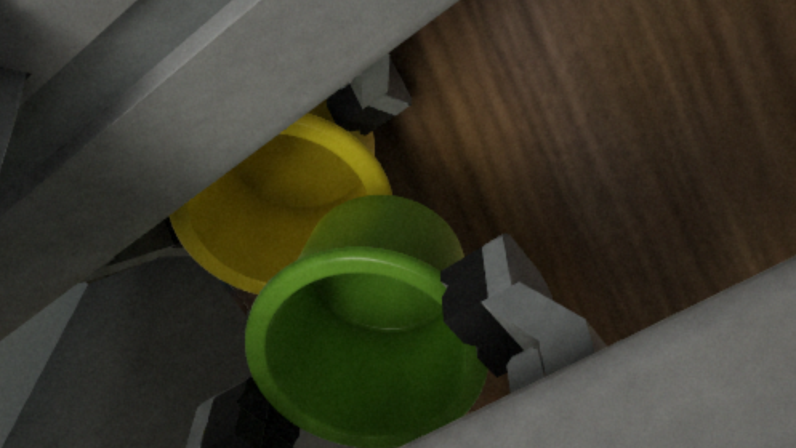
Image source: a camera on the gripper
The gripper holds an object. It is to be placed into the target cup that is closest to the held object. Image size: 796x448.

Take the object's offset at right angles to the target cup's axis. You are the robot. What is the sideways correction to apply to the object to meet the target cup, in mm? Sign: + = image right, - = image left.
-27.0 mm
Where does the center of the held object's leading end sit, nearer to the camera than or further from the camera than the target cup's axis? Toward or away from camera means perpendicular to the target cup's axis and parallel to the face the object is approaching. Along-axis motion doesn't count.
Further
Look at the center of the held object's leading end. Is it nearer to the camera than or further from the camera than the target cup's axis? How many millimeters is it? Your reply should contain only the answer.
Further, 7.4 mm
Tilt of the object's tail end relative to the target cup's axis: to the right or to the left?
Left
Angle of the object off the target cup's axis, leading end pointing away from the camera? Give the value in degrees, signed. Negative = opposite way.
6
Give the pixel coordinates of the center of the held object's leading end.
(385, 265)
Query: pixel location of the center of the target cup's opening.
(280, 215)
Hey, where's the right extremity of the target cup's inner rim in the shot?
(371, 228)
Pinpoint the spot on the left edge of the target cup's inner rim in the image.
(186, 201)
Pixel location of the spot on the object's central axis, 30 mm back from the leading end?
(369, 338)
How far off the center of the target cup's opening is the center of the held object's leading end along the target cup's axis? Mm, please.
4.3 mm
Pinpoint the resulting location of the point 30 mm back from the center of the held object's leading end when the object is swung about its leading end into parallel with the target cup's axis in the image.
(380, 352)
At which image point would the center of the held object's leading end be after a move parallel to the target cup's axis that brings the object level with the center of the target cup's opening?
(385, 254)
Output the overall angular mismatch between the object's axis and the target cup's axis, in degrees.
8°
